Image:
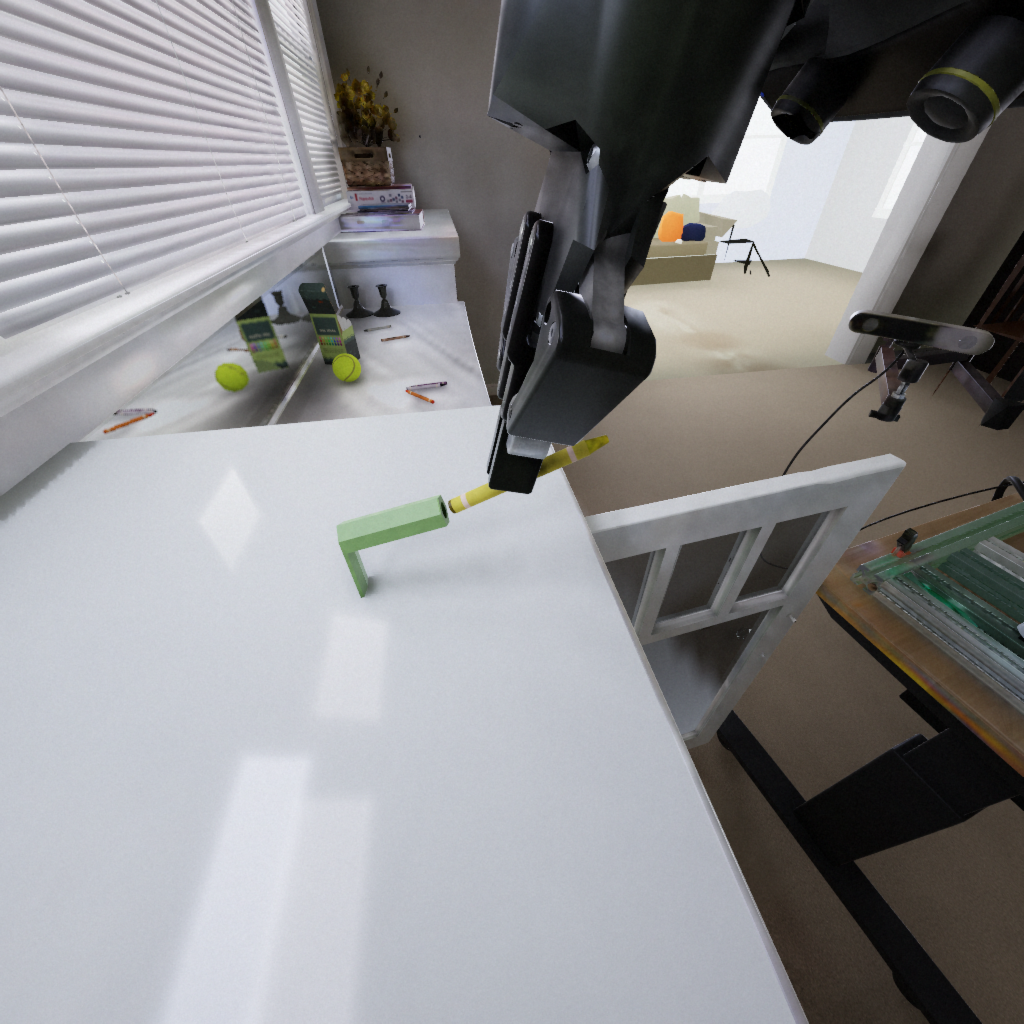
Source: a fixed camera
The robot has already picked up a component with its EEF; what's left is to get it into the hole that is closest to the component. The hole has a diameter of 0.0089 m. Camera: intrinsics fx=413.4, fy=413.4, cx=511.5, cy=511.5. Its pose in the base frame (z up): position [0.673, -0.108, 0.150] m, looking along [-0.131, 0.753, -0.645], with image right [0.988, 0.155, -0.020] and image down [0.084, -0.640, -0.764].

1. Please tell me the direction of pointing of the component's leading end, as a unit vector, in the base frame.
[-0.88, -0.21, -0.42]
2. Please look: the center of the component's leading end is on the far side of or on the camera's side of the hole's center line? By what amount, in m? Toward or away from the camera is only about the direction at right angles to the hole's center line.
Unclear from this view: somewhere between 0.008 m to the camera's side and 0.002 m to the far side. I'd look again from closer, or from another side.
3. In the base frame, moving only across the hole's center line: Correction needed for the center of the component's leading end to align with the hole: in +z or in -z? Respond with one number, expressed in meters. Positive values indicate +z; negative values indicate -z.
0.000
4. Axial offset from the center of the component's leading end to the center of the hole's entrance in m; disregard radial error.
0.004 m
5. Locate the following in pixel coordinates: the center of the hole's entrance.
(443, 510)
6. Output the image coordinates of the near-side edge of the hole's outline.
(442, 510)
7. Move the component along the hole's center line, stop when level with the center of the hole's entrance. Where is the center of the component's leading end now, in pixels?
(443, 509)
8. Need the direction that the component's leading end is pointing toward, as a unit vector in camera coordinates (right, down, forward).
[-0.90, 0.38, 0.23]
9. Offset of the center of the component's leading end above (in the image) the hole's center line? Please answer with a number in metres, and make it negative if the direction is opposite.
0.000
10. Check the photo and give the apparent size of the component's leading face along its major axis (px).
14 px
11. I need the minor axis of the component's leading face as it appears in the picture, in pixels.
5 px
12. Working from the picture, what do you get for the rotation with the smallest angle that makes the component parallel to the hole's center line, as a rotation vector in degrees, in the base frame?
[-4, 12, 3]
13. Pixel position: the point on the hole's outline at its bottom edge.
(446, 518)
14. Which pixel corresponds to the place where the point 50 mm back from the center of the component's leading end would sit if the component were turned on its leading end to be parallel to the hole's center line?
(544, 481)
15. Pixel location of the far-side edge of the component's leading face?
(453, 506)
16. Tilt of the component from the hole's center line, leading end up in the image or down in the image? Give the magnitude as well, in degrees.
Down, 8°
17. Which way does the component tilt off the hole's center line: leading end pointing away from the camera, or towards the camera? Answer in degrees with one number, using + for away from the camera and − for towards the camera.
10
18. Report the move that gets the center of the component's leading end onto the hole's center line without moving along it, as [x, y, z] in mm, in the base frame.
[0.1, -0.2, -0.3]
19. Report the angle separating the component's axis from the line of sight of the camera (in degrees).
69°
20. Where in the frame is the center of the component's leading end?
(451, 507)
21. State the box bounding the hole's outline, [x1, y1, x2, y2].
[441, 501, 446, 518]
